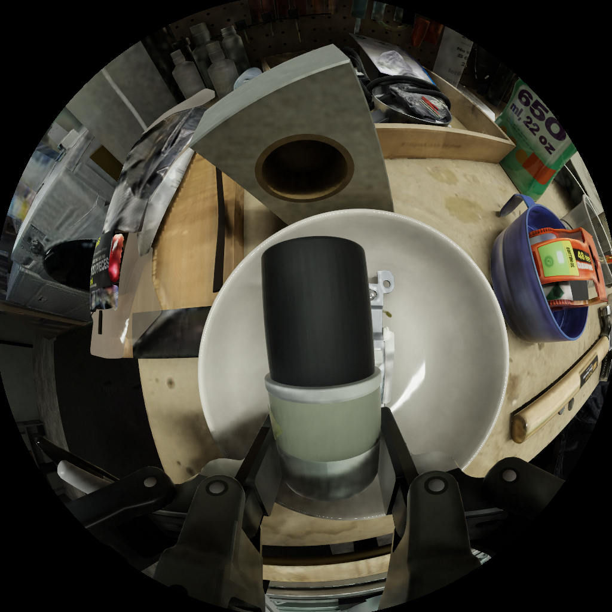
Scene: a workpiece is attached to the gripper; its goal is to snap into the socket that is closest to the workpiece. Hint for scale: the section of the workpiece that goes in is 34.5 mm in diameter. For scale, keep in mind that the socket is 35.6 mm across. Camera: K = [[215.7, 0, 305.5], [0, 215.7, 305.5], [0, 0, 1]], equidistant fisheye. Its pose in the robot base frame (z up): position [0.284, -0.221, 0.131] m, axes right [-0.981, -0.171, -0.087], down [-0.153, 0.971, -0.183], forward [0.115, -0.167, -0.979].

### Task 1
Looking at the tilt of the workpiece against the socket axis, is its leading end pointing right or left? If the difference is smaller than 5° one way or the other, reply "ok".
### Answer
ok
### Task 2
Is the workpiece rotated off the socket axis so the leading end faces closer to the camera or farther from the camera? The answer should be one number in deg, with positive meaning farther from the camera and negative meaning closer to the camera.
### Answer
-8
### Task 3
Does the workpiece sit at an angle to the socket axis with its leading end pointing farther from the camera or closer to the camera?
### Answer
Closer
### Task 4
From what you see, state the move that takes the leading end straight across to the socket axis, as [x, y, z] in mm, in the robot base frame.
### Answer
[-0.2, -0.1, -0.2]
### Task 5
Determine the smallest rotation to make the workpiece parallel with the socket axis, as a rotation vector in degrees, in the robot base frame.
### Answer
[8, 2, 0]
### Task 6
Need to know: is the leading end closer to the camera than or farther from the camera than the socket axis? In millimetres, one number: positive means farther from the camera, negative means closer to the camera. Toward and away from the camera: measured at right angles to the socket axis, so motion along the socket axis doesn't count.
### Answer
0
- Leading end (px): (312, 252)
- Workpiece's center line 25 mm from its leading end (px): (318, 328)
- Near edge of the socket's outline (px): (301, 139)
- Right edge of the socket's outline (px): (348, 170)
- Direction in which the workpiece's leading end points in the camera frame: [-0.08, -1.00, 0.04]
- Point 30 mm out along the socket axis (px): (311, 233)
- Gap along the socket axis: 37 mm
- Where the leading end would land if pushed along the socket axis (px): (304, 173)
